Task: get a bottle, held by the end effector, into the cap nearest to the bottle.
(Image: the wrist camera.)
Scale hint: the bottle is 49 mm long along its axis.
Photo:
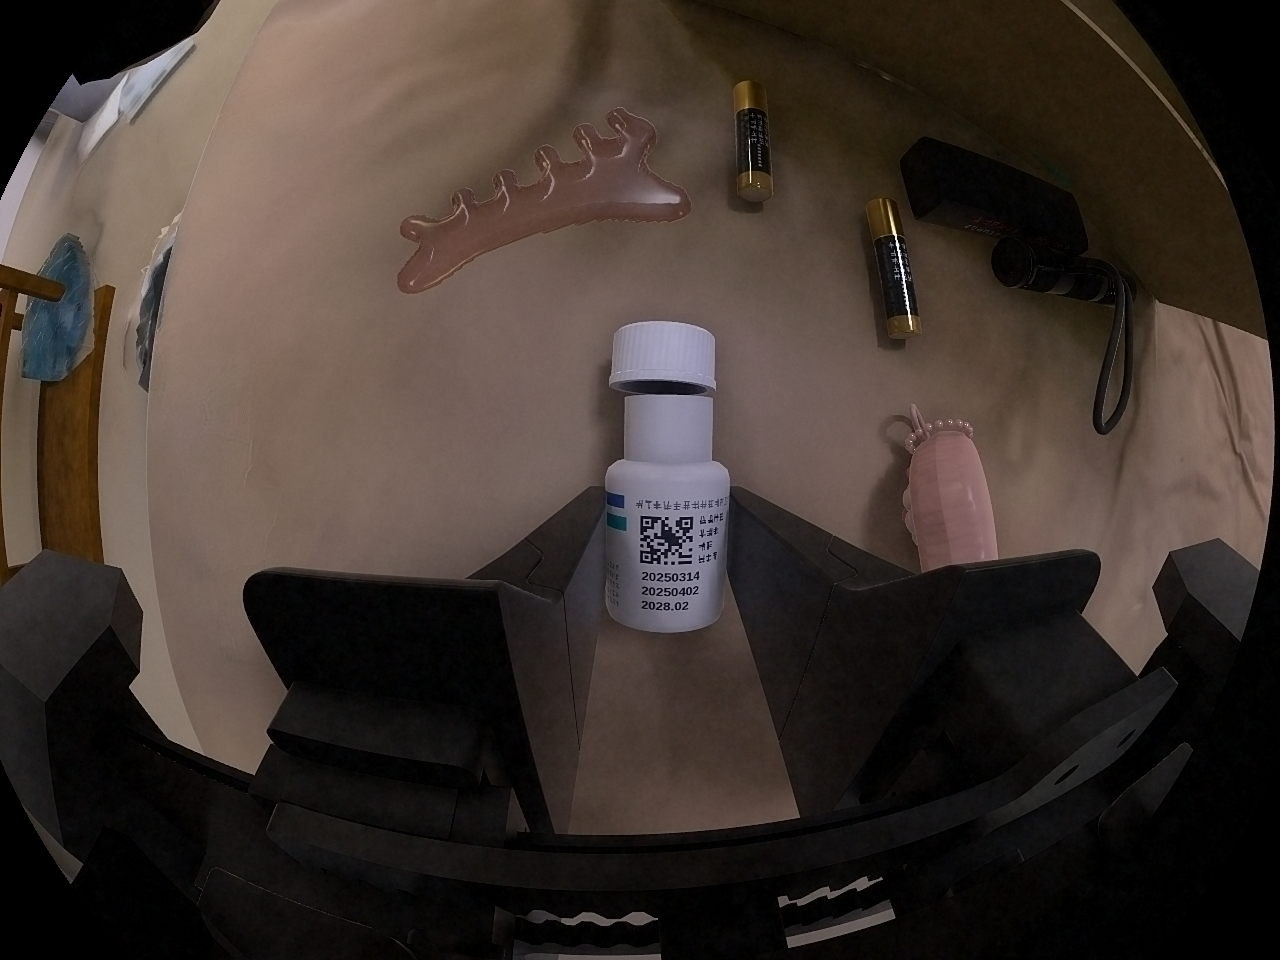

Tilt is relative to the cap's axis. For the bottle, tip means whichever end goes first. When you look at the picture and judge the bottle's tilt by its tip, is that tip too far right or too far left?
The tip is too far left.
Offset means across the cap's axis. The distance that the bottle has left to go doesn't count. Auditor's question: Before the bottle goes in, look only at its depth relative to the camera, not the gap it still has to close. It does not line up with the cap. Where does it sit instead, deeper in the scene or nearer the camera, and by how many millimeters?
Nearer the camera, 7.7 mm
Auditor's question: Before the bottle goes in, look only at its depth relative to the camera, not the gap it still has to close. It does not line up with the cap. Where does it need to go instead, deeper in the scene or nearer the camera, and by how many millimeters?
Deeper in the scene, 7.7 mm
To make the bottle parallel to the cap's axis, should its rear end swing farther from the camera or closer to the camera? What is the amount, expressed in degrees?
Closer, 4°
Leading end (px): (668, 397)
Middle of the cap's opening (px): (662, 388)
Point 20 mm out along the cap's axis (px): (658, 474)
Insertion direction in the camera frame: [0.05, -1.00, -0.04]
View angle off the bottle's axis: 86°
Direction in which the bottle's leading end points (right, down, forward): [0.01, -0.99, -0.10]
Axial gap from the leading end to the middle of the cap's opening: 3.2 mm
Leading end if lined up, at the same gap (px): (661, 402)
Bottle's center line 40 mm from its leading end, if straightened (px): (659, 581)
